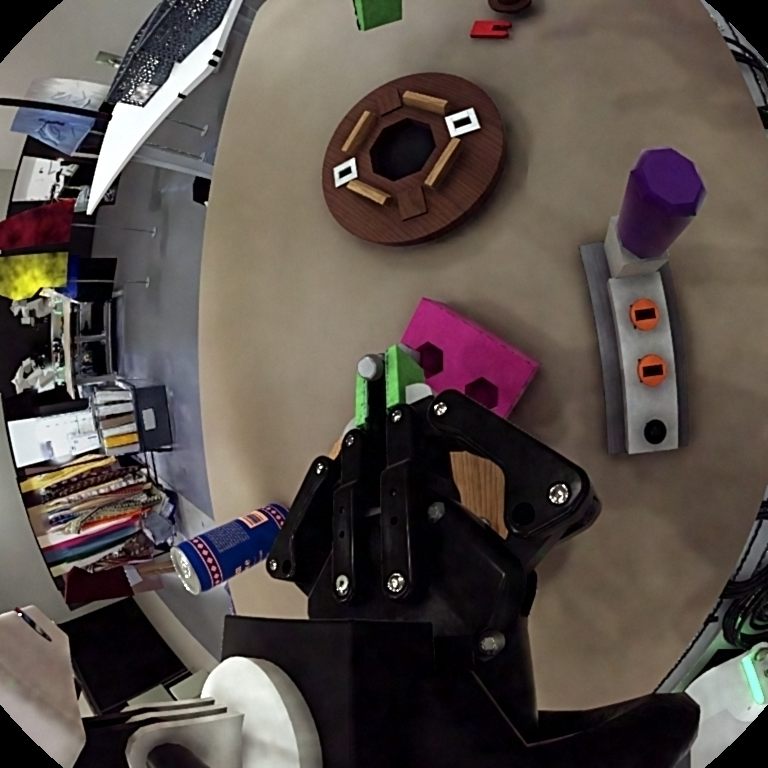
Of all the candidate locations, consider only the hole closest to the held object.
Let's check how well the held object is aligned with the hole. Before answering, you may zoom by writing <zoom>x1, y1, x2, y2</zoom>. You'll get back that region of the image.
<zoom>340, 310, 480, 450</zoom>
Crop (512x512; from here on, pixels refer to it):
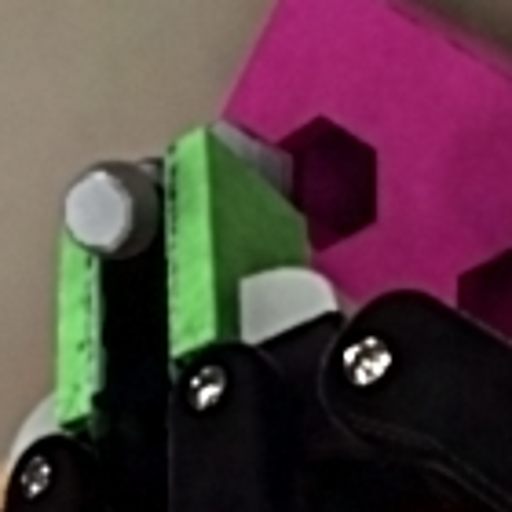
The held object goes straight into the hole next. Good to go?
Not yet. Tilt the held object's tail end 4° away from the camera, pivoting on its leading end. Then slide it straight in.
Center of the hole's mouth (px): [320, 183]
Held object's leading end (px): [236, 193]
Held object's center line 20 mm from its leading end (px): [173, 201]
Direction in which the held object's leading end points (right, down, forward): [0.46, -0.11, 0.88]
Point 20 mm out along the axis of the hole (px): [266, 190]
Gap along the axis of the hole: 29.7 mm
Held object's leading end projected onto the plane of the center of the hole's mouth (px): [320, 182]
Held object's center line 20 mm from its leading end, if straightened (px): [164, 202]
